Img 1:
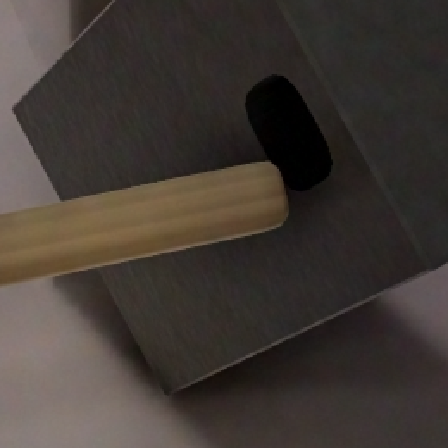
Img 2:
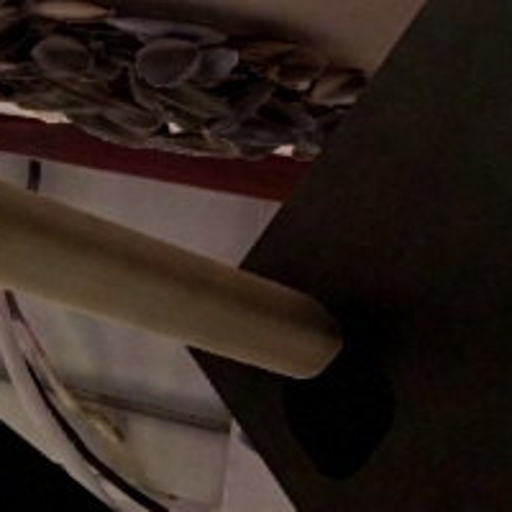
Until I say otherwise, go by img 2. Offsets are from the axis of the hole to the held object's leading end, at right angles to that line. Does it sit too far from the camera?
Yes.
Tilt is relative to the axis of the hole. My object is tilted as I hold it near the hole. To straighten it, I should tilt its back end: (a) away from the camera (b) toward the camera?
a
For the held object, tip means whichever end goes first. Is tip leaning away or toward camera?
away
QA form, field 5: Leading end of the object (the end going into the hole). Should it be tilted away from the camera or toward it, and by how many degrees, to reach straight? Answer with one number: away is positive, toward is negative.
-21°
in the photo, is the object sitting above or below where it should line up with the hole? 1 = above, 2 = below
1
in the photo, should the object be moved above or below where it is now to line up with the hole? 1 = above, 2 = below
2
